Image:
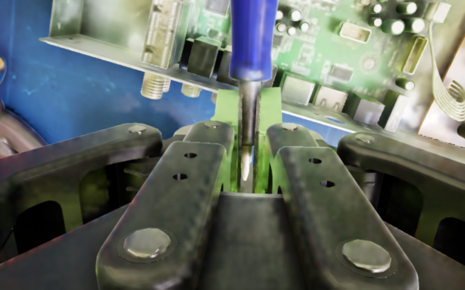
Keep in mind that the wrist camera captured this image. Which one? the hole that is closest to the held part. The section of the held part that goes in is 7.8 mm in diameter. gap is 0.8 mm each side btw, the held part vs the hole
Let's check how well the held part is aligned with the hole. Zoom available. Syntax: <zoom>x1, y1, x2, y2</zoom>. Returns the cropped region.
<zoom>190, 110, 300, 220</zoom>
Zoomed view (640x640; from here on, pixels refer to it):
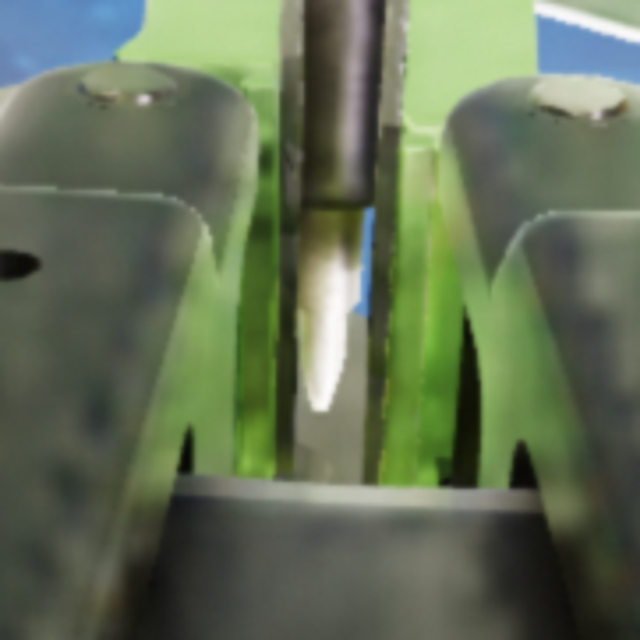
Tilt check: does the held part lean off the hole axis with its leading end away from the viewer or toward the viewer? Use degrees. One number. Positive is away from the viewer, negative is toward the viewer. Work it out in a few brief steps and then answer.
If it were straight, the held part would be seen about 65° from end-on
It's seen about 72° from end-on
Its tail end leans 72 - 65 = 7° away from the viewer, so its leading end points toward the viewer
Final answer: -7
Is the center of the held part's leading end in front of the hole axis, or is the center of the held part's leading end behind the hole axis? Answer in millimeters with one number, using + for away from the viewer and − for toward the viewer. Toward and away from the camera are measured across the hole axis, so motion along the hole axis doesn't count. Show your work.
Leading end at [319, 408], hole at [259, 467]
Gap along the axis ≈ 5.0 mm
Pushed straight in, it lands at [316, 476]
Its miss has a component of 5.3 px toward the viewer
Scale that way ≈ 6.82 px/mm
Offset = 5.3 / 6.82 = 0.8 mm
Final answer: -0.8
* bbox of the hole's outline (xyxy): [189, 436, 330, 500]
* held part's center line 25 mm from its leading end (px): [339, 30]
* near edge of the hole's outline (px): [257, 500]
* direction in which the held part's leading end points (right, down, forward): [-0.04, 0.97, 0.22]
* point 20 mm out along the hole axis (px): [272, 185]
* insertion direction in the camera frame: [-0.04, 0.94, 0.34]
